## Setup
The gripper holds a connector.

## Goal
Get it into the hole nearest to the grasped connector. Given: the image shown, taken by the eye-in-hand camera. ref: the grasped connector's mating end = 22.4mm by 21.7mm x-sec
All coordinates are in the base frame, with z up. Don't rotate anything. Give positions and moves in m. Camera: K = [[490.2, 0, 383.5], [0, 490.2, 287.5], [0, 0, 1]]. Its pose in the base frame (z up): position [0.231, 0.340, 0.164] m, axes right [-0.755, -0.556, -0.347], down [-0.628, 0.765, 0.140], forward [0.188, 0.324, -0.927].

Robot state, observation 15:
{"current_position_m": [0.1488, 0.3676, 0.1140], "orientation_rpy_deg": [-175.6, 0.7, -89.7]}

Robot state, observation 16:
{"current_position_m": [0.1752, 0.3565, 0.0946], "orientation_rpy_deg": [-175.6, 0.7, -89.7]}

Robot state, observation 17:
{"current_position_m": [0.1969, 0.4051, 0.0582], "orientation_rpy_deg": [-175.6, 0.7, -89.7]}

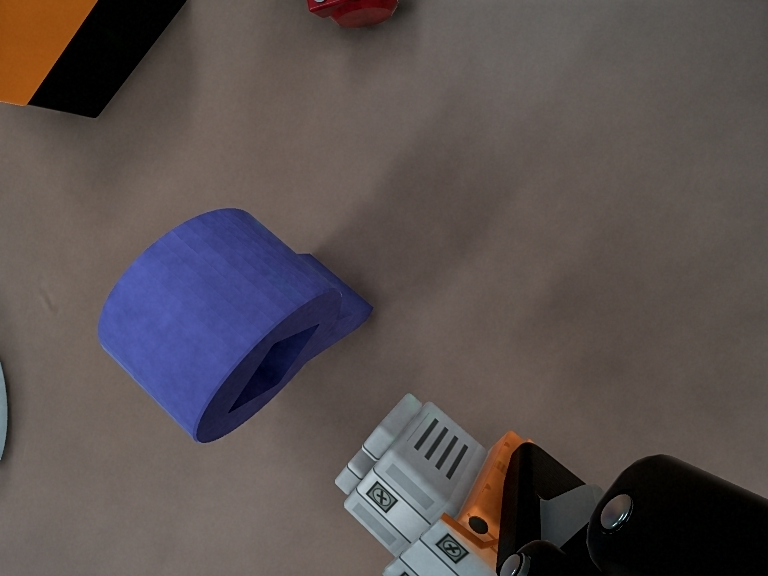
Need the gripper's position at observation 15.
[0.1488, 0.3676, 0.1140]
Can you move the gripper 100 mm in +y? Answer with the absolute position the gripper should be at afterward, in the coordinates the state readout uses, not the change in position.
[0.1969, 0.5051, 0.0582]
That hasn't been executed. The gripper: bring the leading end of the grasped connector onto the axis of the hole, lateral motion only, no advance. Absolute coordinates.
[0.1969, 0.4114, 0.0541]
